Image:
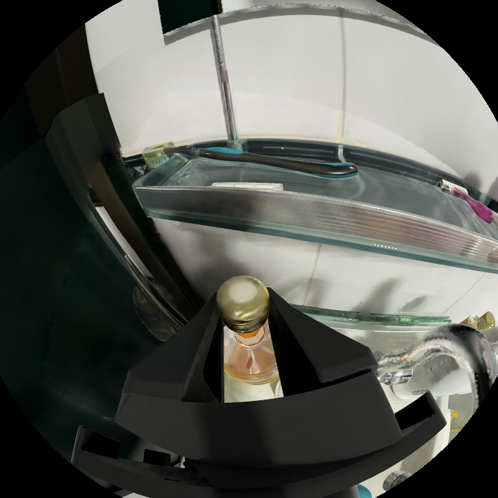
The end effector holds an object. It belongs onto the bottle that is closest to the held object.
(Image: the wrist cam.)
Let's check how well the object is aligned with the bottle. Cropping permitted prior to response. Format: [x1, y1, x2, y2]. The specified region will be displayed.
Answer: [170, 270, 270, 370]
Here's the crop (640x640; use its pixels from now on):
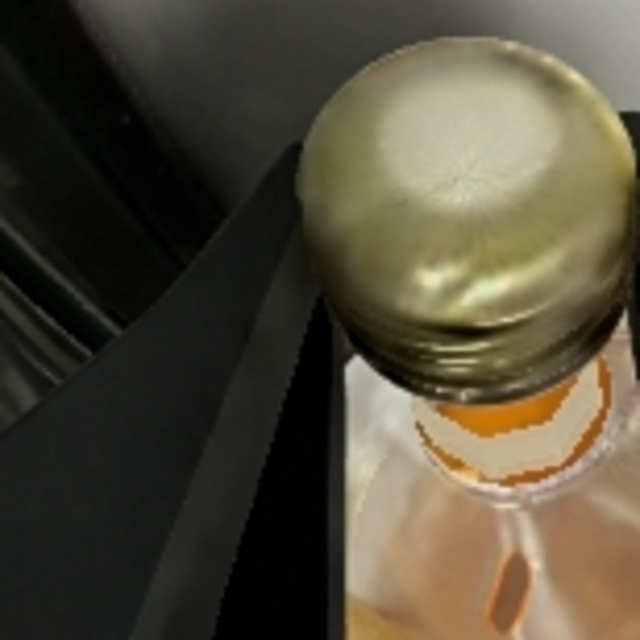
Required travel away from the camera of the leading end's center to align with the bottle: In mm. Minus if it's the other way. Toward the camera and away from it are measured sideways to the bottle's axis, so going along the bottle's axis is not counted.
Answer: 2.6
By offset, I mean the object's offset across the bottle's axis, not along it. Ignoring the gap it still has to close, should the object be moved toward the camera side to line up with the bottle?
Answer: No
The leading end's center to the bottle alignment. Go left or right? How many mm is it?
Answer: left, 1.2 mm
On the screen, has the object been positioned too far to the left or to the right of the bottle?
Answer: It has been positioned too far to the right.
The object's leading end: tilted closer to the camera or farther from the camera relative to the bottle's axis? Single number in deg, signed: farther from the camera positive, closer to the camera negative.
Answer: 4
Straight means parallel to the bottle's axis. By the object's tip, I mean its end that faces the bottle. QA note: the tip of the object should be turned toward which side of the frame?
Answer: Right
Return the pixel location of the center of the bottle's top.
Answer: [497, 354]
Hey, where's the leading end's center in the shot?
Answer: [478, 261]
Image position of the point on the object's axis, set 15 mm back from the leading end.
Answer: [472, 196]
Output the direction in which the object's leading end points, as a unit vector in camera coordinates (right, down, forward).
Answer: [0.01, 0.64, 0.77]
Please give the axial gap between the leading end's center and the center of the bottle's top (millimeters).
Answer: 32.4 mm
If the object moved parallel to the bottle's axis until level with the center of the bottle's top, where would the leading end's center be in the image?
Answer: [514, 371]
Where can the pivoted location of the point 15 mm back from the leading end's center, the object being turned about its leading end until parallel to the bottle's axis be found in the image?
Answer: [456, 189]
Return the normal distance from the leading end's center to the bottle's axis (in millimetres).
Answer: 2.9 mm
